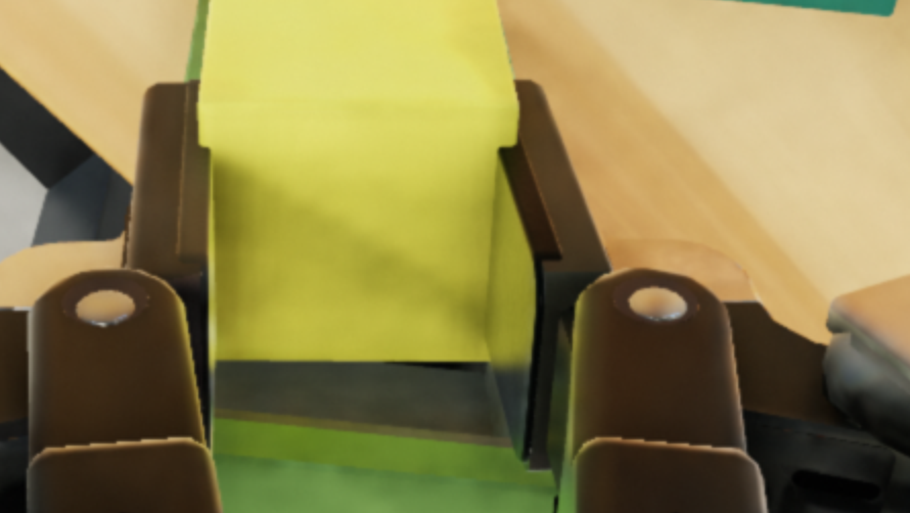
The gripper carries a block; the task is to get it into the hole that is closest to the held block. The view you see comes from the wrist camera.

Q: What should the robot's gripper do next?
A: Swing the block's rear end 6° right and 4° away from the camera, pivoting on its leading end. Move the block 3.1 mm right and 3.0 mm away from the camera. Then guide it straight in.

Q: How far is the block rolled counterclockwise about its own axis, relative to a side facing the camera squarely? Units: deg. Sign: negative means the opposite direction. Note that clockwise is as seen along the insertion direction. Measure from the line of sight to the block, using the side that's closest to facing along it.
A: 2

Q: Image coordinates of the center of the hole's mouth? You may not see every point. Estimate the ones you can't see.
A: (370, 333)

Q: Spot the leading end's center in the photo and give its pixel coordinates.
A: (349, 281)

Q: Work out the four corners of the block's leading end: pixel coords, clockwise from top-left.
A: (219, 209), (473, 210), (497, 364), (206, 363)

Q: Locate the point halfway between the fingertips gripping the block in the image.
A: (349, 171)

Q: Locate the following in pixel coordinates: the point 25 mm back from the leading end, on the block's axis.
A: (354, 72)

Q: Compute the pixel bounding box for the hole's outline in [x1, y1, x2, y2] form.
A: [207, 240, 537, 441]

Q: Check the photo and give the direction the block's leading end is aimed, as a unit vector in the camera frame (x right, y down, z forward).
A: [-0.02, 0.81, 0.58]

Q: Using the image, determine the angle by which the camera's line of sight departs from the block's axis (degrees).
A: 55°

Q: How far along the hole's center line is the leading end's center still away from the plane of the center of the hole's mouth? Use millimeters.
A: 8.1 mm

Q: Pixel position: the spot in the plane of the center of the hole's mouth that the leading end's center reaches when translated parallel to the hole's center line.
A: (339, 343)

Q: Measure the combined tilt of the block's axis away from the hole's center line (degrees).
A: 7°
